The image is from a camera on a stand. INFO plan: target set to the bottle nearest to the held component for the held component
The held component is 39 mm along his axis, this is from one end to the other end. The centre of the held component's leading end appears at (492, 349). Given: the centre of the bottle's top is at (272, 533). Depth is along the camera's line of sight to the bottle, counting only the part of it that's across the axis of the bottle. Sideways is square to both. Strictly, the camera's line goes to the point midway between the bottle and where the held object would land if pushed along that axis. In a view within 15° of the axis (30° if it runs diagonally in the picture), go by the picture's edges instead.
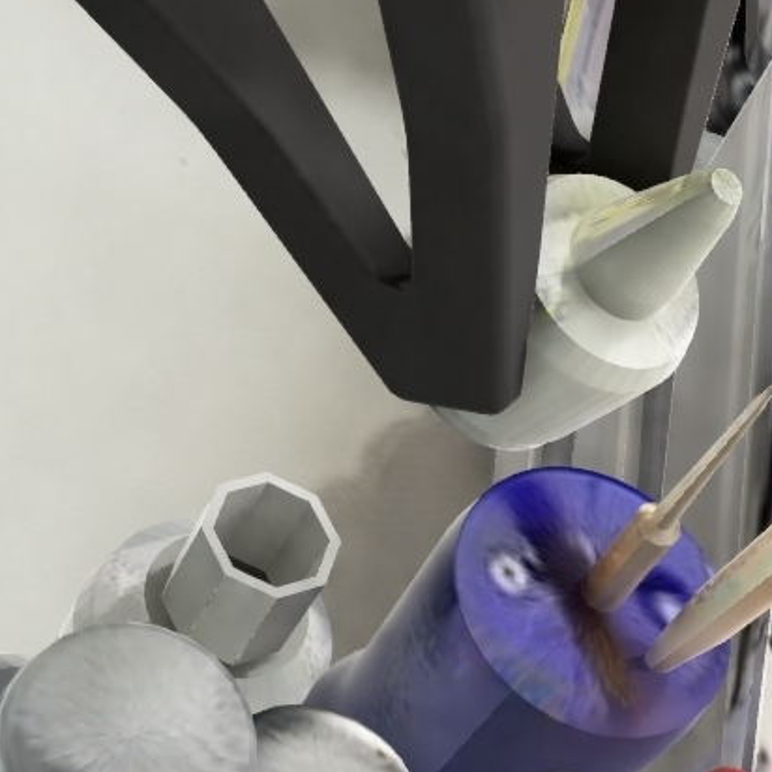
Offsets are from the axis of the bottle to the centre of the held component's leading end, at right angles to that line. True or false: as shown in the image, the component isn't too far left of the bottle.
True

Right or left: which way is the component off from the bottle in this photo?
It's off to the right.

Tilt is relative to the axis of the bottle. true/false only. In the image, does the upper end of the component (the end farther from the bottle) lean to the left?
false

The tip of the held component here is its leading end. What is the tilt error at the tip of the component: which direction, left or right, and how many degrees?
Left, 13.9°

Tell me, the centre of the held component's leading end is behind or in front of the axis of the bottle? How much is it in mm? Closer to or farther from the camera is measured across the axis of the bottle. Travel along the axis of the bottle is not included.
5 mm in front

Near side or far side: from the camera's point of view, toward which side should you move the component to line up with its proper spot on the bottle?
Far side

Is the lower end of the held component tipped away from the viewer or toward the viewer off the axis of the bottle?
Away

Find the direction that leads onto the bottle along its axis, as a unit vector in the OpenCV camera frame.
[-0.38, 0.47, 0.80]

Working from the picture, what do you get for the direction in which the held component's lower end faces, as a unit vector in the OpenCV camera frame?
[-0.53, 0.26, 0.81]

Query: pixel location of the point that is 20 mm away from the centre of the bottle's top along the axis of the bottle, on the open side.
(325, 447)

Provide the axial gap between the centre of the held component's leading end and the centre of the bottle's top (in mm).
54

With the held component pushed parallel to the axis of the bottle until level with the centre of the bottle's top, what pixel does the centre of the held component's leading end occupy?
(318, 600)
